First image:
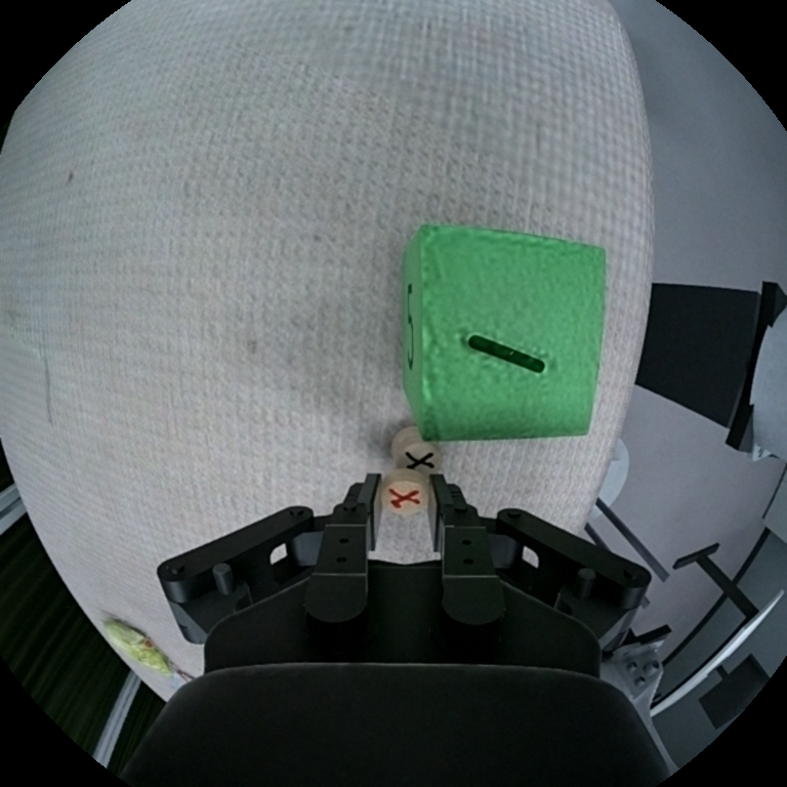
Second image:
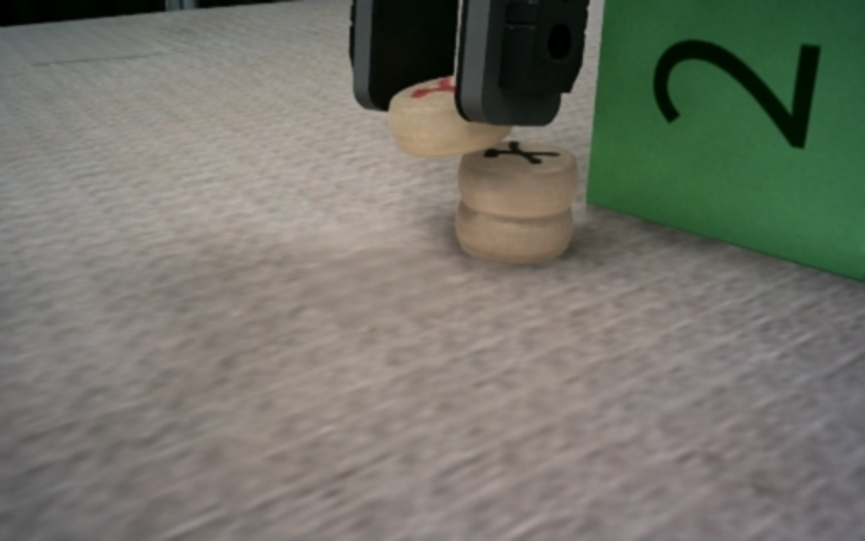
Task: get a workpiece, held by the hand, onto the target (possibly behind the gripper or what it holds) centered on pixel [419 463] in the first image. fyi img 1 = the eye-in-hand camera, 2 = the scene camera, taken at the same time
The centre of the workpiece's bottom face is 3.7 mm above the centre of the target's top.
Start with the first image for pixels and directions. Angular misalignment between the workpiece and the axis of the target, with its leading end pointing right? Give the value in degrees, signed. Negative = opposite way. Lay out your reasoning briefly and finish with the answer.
Leading end at (405, 485)
10 mm back along its center line: (404, 499)
If it were straight, that would be at (406, 496)
The difference has a component of 2.1 px left
At about 2.1 px/mm, that's 2.1 / 2.1 = 1.0 mm
Its tail end leans asin(1.0 / 10) = 6° that way, so its leading end points right
Answer: 6
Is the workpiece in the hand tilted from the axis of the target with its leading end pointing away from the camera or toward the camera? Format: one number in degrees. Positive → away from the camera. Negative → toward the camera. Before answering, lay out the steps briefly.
Leading end at (405, 485)
10 mm back along its center line: (404, 499)
If it were straight, that would be at (406, 496)
The difference has a component of 2.0 px away from the camera
At about 1.68 px/mm, that's 2.0 / 1.68 = 1.2 mm
Its tail end leans asin(1.2 / 10) = 7° that way, so its leading end points toward the camera
Answer: -7
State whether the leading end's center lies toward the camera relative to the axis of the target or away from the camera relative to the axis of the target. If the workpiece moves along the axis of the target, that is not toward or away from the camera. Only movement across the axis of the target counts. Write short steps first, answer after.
The first image: leading end at (405, 485), target at (419, 463)
The second image: leading end at (455, 139), target at (518, 154)
Let g be the gap along the axis, d the offset away from the first image's camera, and s the offset to the right in the first image
s ≈ -9.3 mm
In the first image it looks 9.3 mm out along the axis: 0.5 g + 0.86 d + 0.05 s = 9.3
In the second image it looks 2.8 mm out along the axis: 0.96 g - 0.24 d - 0.14 s = 2.8
Solving: g = 3.8 mm, d = 9.1 mm
Answer: Away
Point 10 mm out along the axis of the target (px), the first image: (422, 473)
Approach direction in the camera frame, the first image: [-0.04, -0.29, 0.96]
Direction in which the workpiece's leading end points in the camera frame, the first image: [0.04, -0.42, 0.91]
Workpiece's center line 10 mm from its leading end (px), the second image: (447, 90)
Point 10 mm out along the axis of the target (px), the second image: (520, 105)
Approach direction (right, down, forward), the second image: [0.01, 0.91, 0.41]
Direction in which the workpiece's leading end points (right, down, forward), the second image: [0.16, 0.89, 0.43]
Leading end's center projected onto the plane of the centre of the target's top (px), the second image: (455, 157)
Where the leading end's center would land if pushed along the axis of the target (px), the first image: (404, 481)
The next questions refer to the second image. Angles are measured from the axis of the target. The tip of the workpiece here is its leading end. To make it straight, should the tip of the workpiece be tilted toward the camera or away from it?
The tip should be tilted 2° toward the camera.
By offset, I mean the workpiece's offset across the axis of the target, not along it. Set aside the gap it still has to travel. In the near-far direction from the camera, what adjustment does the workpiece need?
Move it farther from the camera.
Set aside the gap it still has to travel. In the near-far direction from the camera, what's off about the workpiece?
It's too near the camera.
